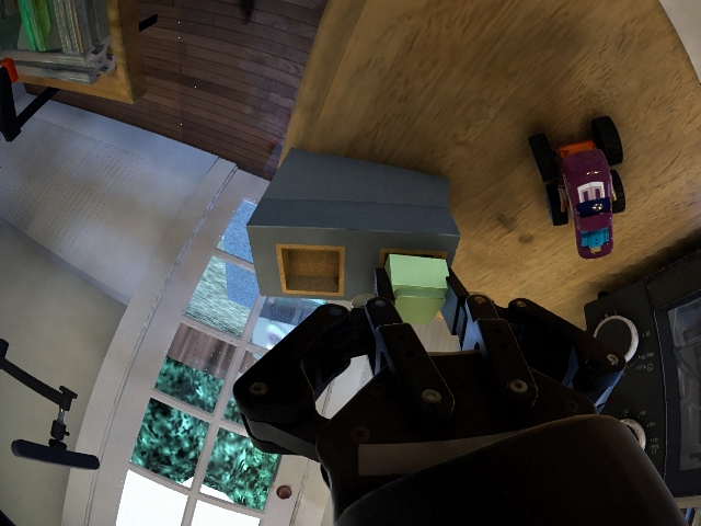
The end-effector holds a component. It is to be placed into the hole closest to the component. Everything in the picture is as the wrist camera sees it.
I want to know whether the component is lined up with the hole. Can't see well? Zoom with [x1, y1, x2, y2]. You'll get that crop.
[340, 190, 480, 330]
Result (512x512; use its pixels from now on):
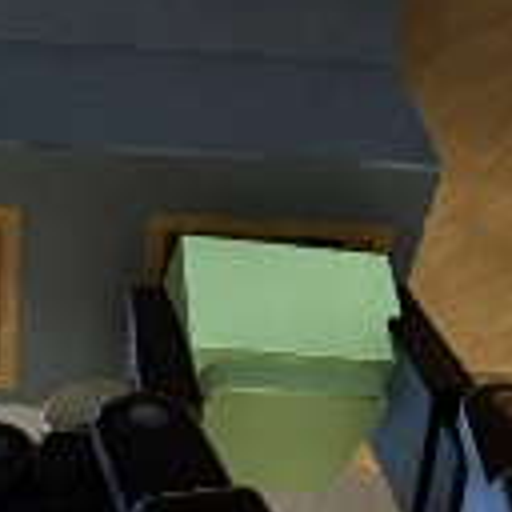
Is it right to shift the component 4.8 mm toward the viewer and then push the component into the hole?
Not yet. That move goes the wrong way. Tilt the component's rear end 11 degrees toward the viewer, pivoting on its leading end. Turn it 6 degrees anticlockwise, as seen from its rear end. Move the component 4.8 mm away from the viewer. Then guide it straight in.
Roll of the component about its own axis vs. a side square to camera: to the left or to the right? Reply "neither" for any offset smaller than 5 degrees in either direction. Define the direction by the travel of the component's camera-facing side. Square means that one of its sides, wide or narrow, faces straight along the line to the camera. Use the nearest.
right
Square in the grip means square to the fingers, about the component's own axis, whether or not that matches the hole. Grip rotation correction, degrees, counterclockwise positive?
+9°
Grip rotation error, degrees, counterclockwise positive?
-9°
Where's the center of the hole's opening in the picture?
(256, 315)
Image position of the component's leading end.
(256, 311)
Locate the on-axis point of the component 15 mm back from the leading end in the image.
(268, 392)
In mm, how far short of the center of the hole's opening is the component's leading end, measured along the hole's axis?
4.3 mm
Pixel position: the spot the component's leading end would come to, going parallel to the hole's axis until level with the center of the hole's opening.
(253, 292)
